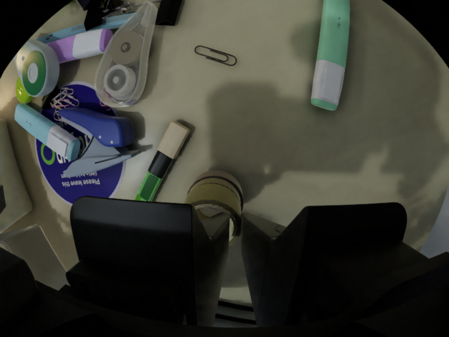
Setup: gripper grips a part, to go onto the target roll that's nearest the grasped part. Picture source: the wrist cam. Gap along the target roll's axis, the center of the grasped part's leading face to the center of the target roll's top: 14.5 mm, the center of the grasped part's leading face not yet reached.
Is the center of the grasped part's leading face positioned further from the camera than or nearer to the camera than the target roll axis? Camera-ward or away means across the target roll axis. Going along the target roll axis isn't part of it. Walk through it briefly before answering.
Leading end at [212, 209], target roll at [212, 210]
Gap along the axis ≈ 14.5 mm
Pushed straight on, it lands at [213, 199]
Its miss has a component of 11.1 px nearer to the camera
Scale that way ≈ 1.38 px/mm
Offset = 11.1 / 1.38 = 8.0 mm
So: Nearer
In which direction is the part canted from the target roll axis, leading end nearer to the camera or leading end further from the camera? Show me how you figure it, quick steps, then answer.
If it were straight, the part would be seen about 27° from end-on
It's seen about 33° from end-on
Its back end leans 33 - 27 = 6° further from the camera, so its leading end points nearer to the camera
So: Nearer
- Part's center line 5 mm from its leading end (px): [211, 213]
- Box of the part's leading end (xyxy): [183, 183, 240, 231]
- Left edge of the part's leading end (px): [183, 203]
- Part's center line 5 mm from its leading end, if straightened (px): [211, 212]
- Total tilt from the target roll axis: 7°
